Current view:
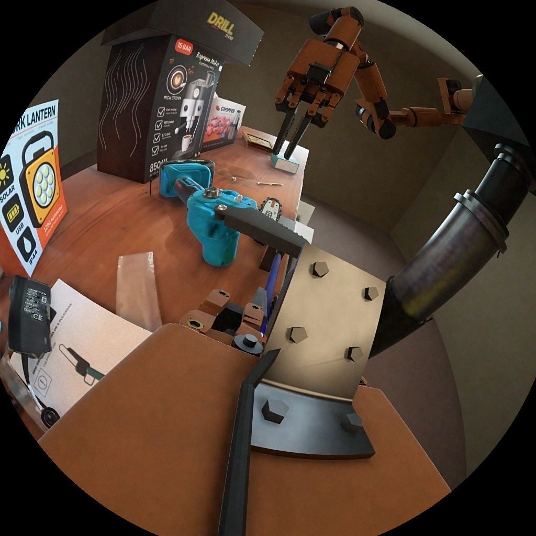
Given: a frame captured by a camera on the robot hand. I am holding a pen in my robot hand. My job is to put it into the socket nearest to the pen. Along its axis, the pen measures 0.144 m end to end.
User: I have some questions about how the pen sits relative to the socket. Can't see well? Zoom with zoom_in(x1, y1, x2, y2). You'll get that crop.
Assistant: zoom_in(240, 190, 340, 290)
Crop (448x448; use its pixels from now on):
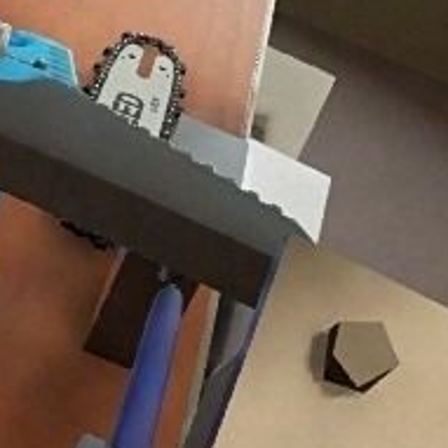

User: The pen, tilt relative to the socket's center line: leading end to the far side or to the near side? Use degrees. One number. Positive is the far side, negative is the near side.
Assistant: 12

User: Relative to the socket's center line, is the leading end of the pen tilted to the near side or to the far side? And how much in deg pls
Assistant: far side, 12 deg
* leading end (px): (172, 285)
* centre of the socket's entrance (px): (170, 269)
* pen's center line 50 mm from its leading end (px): (155, 372)
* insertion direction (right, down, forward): [0.20, -0.65, 0.73]
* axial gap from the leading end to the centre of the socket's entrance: 7.6 mm
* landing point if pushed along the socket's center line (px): (176, 270)
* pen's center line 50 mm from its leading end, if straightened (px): (142, 402)
